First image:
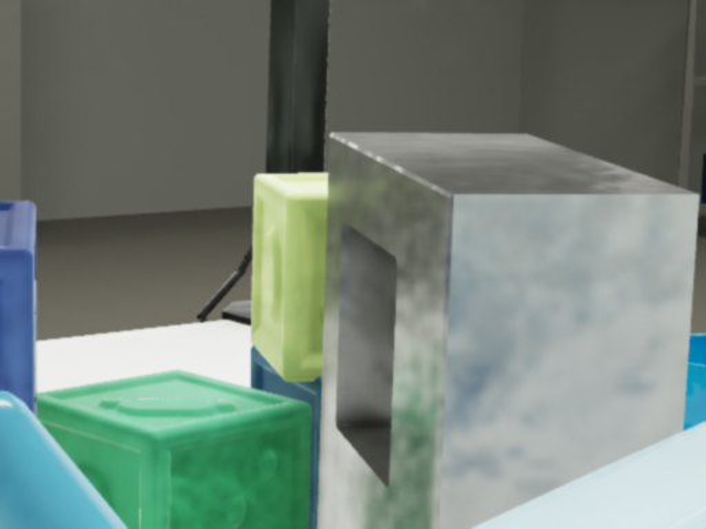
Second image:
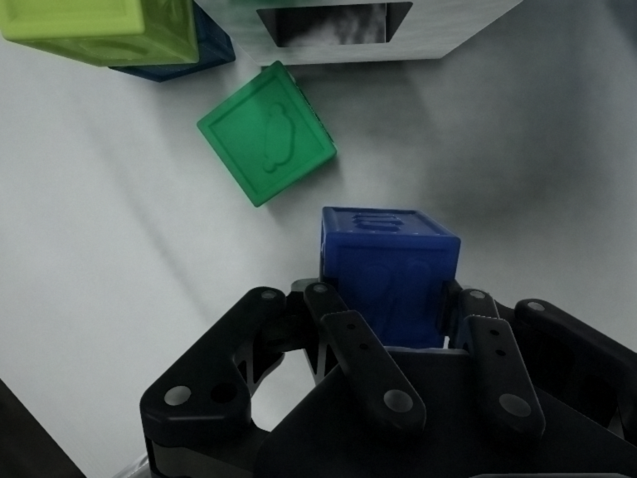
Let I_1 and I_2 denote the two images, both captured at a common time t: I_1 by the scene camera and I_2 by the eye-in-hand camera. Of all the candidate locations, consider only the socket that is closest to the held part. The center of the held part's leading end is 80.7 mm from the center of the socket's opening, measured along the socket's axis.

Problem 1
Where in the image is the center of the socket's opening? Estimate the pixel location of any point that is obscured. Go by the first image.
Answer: (364, 348)
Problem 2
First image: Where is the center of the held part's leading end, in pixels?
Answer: (35, 340)
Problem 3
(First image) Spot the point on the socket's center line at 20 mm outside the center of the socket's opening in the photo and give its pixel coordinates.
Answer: (283, 350)
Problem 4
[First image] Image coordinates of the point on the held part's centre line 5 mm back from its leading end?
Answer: (12, 340)
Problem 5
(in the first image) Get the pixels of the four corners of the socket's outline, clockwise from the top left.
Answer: (342, 220), (397, 258), (388, 489), (335, 426)
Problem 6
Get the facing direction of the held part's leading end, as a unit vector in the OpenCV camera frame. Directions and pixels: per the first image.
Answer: [0.99, 0.00, 0.16]
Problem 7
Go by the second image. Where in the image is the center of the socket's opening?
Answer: (333, 28)
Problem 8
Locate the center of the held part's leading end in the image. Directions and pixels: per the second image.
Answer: (382, 219)
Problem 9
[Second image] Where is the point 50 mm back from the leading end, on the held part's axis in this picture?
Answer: (372, 315)
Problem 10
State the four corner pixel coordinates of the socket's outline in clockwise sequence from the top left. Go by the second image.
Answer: (255, 9), (415, 1), (388, 42), (277, 47)
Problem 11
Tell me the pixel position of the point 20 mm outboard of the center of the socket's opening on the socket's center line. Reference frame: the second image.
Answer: (334, 80)
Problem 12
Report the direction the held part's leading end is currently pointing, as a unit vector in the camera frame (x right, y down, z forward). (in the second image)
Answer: [0.05, -0.96, -0.29]
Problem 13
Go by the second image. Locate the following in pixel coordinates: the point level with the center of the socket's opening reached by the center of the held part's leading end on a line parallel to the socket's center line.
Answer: (385, 20)
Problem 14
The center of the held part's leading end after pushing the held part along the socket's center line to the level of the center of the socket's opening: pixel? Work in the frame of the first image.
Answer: (386, 334)
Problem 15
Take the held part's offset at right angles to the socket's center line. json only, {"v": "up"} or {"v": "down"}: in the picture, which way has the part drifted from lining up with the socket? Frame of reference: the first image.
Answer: {"v": "up"}
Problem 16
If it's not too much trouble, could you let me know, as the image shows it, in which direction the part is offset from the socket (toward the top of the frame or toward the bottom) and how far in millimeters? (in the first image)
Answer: Toward the top of the frame, 3.3 mm
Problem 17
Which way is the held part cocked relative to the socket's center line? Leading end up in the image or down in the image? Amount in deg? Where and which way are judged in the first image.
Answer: down, 1°
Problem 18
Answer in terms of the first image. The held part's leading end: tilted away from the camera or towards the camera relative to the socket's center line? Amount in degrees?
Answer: towards, 5°
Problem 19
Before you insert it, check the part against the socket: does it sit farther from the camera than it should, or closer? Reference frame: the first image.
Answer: Closer
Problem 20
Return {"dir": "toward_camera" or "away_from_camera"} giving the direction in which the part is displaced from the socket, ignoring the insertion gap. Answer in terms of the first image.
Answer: {"dir": "toward_camera"}
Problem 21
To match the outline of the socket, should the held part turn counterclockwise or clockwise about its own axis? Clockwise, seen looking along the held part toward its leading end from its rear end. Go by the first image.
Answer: counterclockwise
